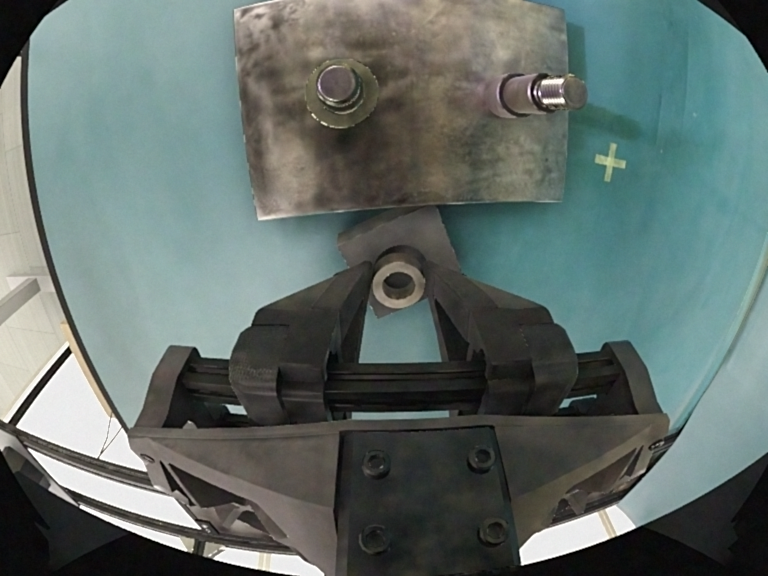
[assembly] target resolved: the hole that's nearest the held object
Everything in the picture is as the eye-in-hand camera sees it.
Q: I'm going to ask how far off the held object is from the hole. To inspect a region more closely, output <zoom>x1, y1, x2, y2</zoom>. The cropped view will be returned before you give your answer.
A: <zoom>340, 210, 460, 330</zoom>
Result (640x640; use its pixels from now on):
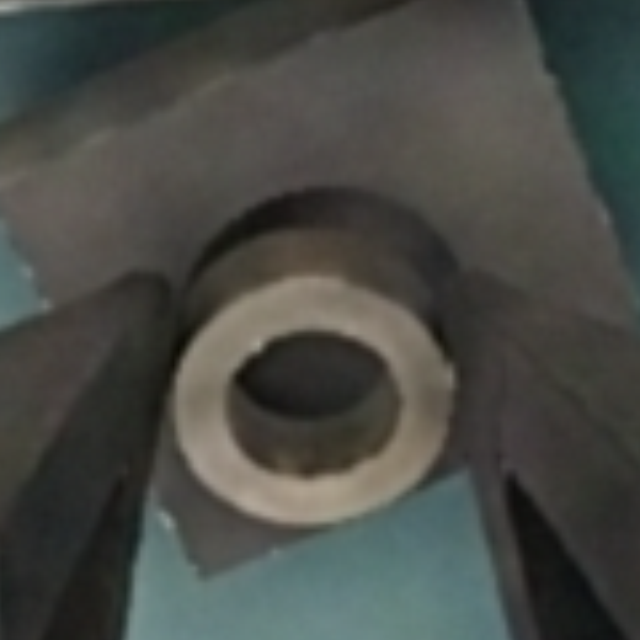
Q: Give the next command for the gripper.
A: Swing the held object's rear end 5 degrees right, pivoting on its leading end. Move the held object 2.1 mm right. Then slide it straight in.
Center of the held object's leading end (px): (308, 349)
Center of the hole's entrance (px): (324, 323)
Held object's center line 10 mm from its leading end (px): (312, 404)
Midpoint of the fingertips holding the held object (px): (307, 345)
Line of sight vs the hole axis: 26 degrees
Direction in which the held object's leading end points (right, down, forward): [-0.01, -0.51, 0.86]
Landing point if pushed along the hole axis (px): (301, 323)
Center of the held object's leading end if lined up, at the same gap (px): (331, 350)
